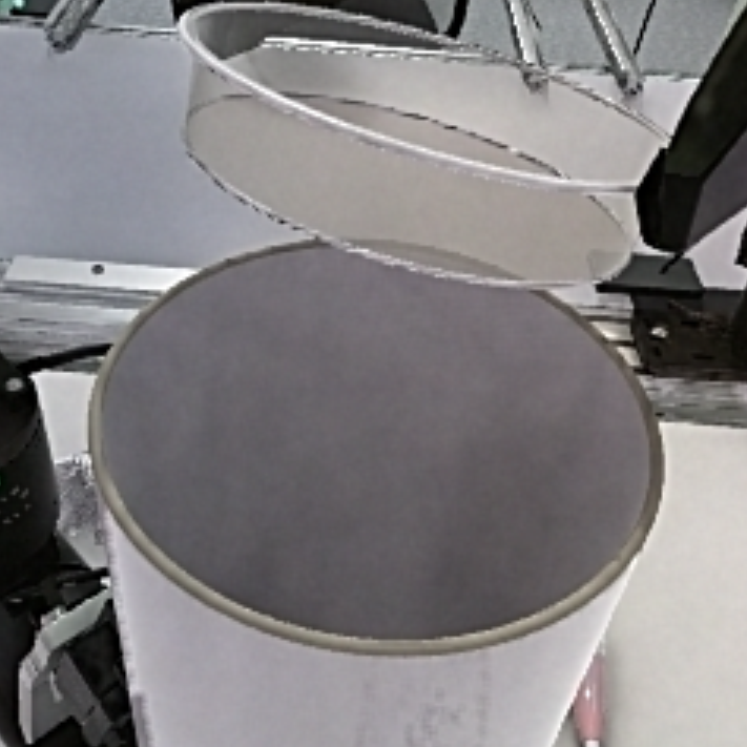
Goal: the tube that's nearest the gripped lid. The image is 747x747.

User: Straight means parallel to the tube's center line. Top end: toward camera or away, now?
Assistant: away
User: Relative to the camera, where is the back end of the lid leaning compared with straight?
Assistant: Away from the camera
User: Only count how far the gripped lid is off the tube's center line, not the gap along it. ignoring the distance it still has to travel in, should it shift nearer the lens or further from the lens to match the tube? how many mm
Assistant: nearer the lens, 32.5 mm
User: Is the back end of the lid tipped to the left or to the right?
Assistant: right
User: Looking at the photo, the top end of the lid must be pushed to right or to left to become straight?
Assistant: left
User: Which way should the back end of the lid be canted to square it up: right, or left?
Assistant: It should be canted left.
